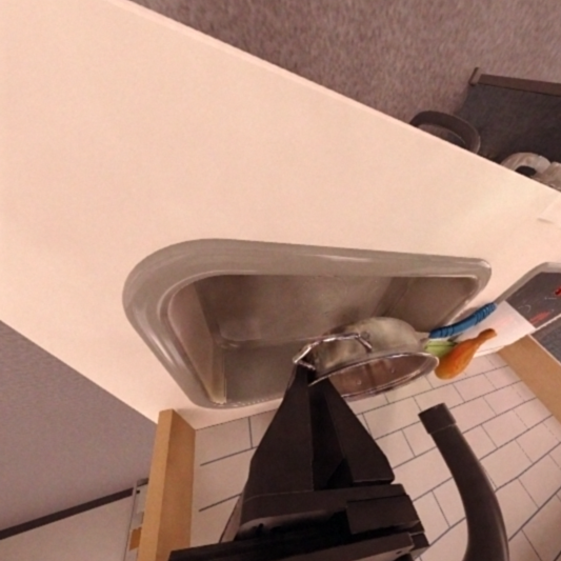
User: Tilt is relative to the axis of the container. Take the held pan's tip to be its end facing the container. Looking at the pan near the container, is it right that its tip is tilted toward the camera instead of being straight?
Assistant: Yes
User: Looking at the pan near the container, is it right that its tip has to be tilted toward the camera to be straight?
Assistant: No
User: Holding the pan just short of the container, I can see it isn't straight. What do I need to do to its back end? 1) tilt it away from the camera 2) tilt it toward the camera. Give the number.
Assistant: 2
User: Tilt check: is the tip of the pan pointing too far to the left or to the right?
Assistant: right
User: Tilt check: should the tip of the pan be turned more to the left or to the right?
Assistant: left
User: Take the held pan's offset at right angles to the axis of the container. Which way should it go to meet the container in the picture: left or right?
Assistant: Left
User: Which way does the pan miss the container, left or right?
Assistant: right
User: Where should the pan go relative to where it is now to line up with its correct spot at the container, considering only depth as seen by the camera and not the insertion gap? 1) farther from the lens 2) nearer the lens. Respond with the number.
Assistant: 1
